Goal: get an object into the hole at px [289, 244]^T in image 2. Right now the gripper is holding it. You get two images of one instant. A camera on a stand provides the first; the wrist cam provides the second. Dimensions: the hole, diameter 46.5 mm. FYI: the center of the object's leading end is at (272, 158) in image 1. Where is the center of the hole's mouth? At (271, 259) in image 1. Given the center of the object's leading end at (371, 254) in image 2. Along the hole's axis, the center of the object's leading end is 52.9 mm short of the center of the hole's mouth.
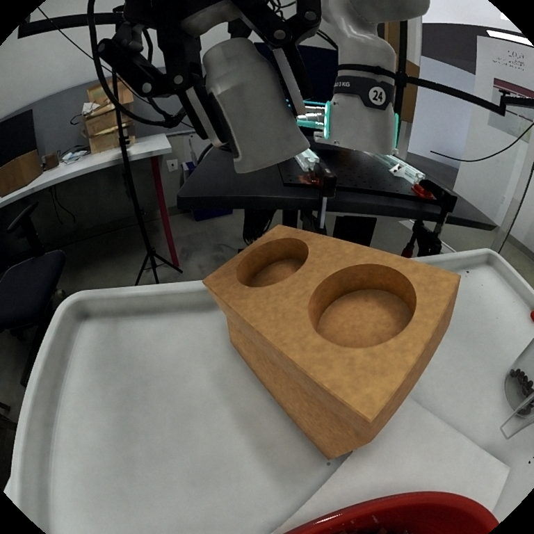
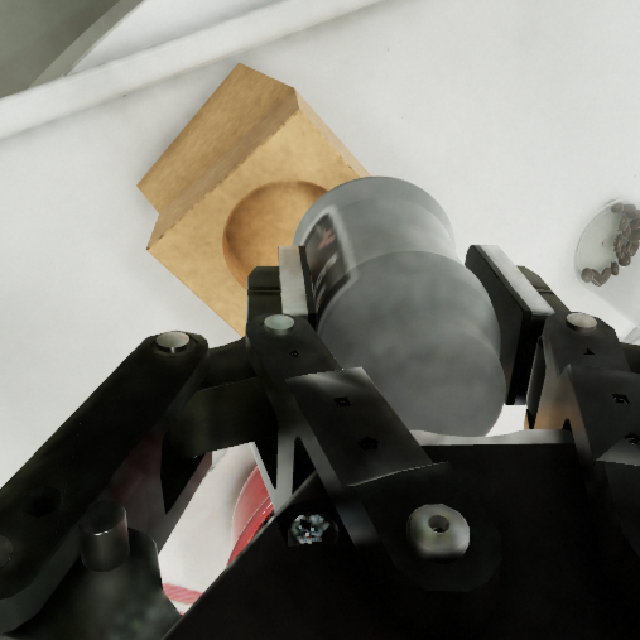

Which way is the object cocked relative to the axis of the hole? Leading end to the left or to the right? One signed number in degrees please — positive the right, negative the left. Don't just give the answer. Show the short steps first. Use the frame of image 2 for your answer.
Leading end at (371, 254)
50 mm back along its center line: (409, 350)
If it were straight, that would be at (407, 351)
The difference has a component of 2.8 px to the right
At about 4.93 px/mm, that's 2.8 / 4.93 = 0.6 mm
Its back end leans asin(0.6 / 50) = 1° that way, so its leading end points to the left
So: -1

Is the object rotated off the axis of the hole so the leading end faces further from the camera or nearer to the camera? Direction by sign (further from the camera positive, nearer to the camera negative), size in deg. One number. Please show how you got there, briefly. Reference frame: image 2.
If it were straight, the object would be seen about 25° from end-on
It's seen about 25° from end-on
Its back end leans 25 - 25 = 0°
So: 0

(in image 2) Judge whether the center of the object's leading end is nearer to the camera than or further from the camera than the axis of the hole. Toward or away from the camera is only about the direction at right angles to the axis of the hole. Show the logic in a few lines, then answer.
Image 2: leading end at (371, 254), hole at (289, 244)
Image 1: leading end at (272, 158), hole at (271, 259)
Let g be the gap along the axis, d the offset away from image 2's camera, and s the offset to the right in image 2
s ≈ 23.7 mm
In image 2 it looks 4.8 mm out along the axis: 0.38 g + 0.92 d - 0.12 s = 4.8
In image 1 it looks 51.5 mm out along the axis: 0.85 g - 0.52 d - 0.04 s = 51.5
Solving: g = 53.3 mm, d = -13.7 mm
So: Nearer
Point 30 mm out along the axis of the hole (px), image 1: (251, 216)
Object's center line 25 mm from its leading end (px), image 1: (256, 117)
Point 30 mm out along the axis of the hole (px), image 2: (293, 281)
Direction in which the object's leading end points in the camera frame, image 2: [-0.06, -0.44, 0.89]
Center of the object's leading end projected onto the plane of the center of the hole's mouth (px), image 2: (349, 192)
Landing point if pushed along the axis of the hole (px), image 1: (301, 235)
